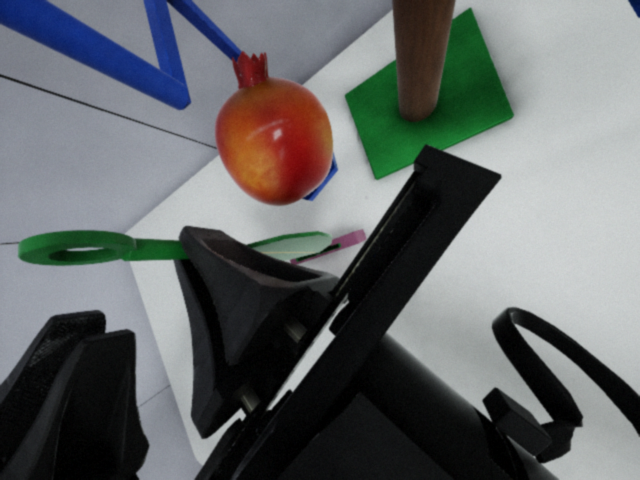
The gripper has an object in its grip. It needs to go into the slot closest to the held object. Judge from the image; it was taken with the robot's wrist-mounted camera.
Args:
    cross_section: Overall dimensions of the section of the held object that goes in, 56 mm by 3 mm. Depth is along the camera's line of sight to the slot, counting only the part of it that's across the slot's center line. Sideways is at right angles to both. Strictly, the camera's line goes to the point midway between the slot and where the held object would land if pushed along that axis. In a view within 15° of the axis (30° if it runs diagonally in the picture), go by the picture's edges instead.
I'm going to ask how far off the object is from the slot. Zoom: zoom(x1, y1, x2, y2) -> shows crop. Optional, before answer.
zoom(70, 130, 420, 480)
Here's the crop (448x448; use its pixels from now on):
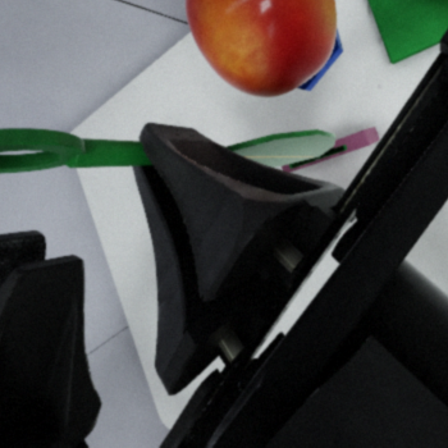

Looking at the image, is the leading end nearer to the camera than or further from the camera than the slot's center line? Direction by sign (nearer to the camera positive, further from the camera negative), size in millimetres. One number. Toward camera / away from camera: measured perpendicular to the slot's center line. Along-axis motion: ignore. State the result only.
+6.0

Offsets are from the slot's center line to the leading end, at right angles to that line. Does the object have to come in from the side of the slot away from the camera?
No

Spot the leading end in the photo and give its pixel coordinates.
(319, 155)

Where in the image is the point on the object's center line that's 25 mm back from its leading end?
(305, 154)

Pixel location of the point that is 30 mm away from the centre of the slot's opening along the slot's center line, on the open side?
(300, 163)

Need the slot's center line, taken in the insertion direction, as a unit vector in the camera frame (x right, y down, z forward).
[0.41, -0.12, 0.90]

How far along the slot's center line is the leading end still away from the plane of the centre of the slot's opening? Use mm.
Unclear from this far: about 0 to 14 mm. A closer look would help.

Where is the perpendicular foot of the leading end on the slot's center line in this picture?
(314, 158)

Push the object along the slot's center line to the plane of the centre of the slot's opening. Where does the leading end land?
(321, 154)
